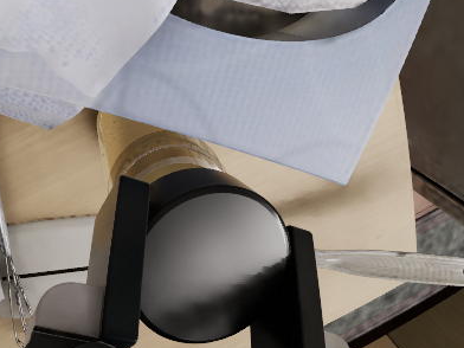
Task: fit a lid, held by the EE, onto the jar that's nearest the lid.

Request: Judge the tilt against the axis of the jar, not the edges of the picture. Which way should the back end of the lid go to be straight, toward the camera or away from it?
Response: Away from the camera, by 5.7°.

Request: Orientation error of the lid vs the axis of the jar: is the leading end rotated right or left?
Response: Left

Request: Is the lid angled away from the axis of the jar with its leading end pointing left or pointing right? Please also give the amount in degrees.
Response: Left, 6.8°

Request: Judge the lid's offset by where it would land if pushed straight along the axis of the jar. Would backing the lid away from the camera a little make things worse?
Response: No

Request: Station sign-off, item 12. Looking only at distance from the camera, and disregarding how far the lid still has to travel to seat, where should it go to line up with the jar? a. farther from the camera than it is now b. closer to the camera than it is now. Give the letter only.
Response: a

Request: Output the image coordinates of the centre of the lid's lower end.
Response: (192,245)

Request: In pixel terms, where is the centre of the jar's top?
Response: (178,213)

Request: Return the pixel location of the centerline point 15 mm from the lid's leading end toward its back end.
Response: (212,270)

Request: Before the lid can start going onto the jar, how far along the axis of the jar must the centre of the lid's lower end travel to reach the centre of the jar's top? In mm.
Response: 21.4 mm

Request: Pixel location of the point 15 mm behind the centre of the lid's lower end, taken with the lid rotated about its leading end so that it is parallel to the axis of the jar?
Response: (207,278)

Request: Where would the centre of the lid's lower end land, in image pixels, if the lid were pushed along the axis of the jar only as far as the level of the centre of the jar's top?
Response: (175,208)

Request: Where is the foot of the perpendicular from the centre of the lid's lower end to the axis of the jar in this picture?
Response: (195,249)

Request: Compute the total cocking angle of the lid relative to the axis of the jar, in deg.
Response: 8.8°
